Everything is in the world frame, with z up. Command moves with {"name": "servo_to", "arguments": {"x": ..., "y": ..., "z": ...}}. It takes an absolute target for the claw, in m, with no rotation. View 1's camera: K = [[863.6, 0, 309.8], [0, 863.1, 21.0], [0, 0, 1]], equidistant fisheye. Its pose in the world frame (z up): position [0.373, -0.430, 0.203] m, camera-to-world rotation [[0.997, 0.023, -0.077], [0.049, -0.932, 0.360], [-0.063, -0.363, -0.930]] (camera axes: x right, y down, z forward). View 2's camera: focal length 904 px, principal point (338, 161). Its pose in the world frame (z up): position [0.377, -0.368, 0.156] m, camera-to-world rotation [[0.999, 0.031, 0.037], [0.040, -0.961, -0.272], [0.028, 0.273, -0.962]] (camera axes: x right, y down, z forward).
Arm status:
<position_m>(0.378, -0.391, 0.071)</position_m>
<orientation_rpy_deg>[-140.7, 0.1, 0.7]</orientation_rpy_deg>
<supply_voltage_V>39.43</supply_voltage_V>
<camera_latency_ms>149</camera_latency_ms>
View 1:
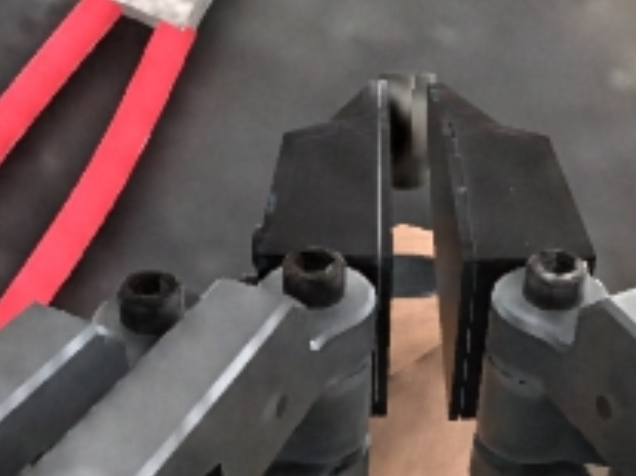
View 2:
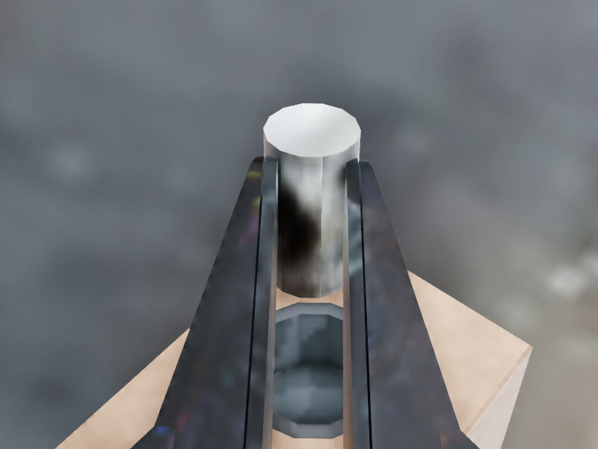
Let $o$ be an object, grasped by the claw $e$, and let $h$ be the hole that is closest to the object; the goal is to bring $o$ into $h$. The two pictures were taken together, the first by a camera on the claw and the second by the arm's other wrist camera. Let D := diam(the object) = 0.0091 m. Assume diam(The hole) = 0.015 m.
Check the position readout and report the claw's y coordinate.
-0.391 m

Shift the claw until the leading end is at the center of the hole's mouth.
{"name": "servo_to", "arguments": {"x": 0.379, "y": -0.405, "z": 0.066}}
